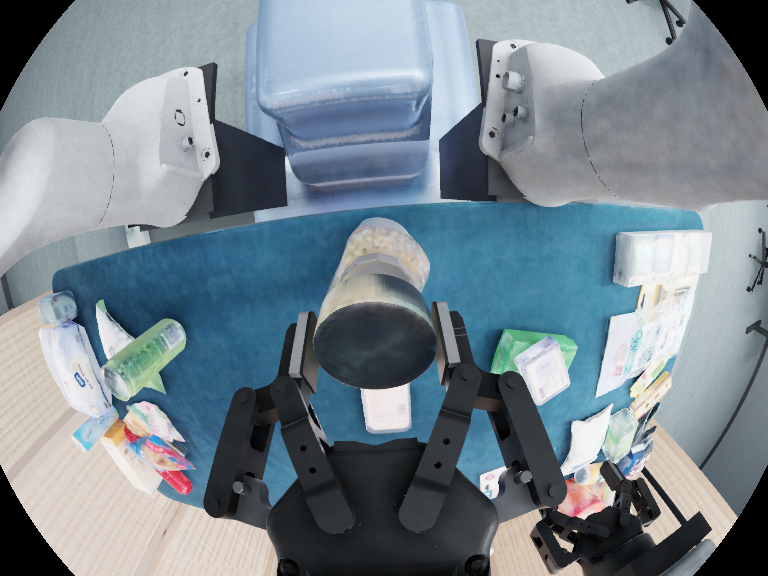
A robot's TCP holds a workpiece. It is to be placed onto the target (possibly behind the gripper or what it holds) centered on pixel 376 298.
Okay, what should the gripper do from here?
Tilt the workpiece's back end 14° closer to the camera, pivoting on its leading end. Then slide it straight on.
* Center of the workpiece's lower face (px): (374, 321)
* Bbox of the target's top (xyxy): [336, 258, 416, 334]
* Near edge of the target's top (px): (377, 258)
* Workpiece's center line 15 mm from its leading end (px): (374, 339)
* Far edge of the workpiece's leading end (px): (373, 359)
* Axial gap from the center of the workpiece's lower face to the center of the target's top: 38 mm
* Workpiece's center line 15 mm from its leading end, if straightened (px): (374, 333)
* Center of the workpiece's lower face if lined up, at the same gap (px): (375, 322)
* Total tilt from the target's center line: 14°
